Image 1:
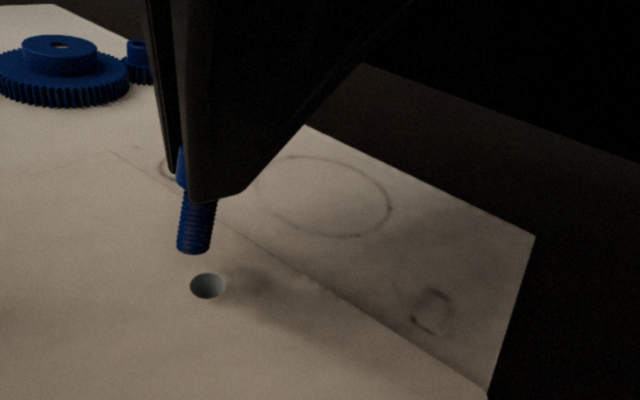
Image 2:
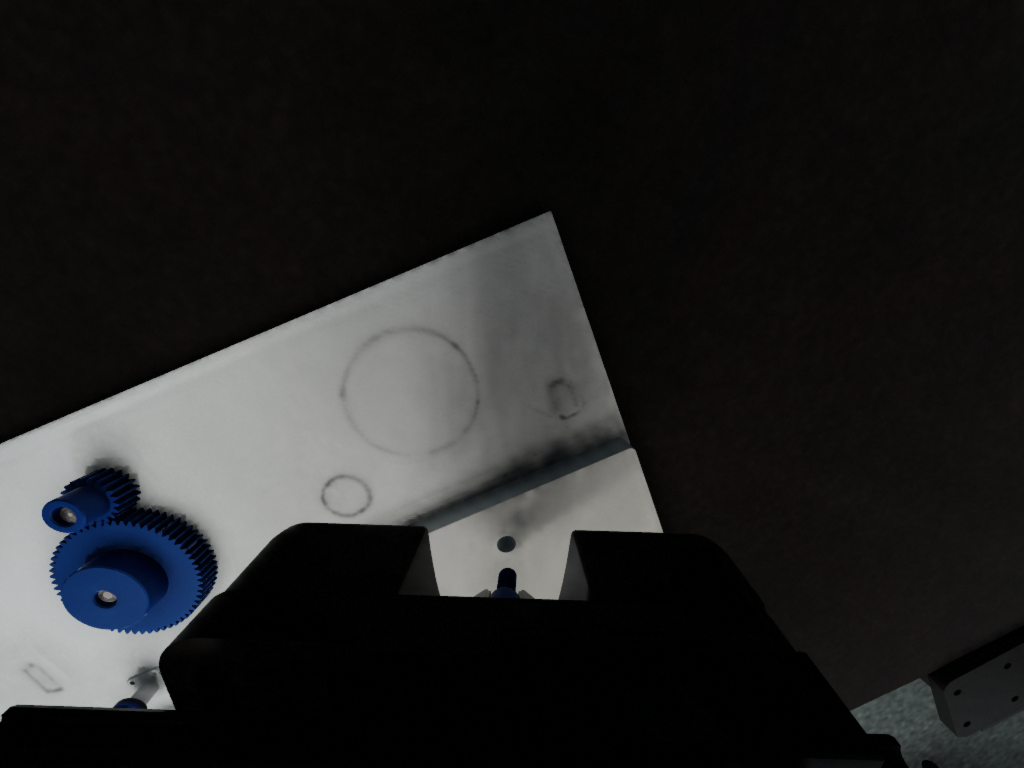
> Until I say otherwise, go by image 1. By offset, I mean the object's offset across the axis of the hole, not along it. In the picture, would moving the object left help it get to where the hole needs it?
No
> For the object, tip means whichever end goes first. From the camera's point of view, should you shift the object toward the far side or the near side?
The far side
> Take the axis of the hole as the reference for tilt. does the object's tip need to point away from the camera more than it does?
yes
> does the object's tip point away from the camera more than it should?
no
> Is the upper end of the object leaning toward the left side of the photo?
No
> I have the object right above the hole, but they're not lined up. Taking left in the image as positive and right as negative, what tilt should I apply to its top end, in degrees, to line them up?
5.9°
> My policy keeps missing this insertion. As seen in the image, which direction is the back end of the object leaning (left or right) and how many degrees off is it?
Right, 5.9 degrees
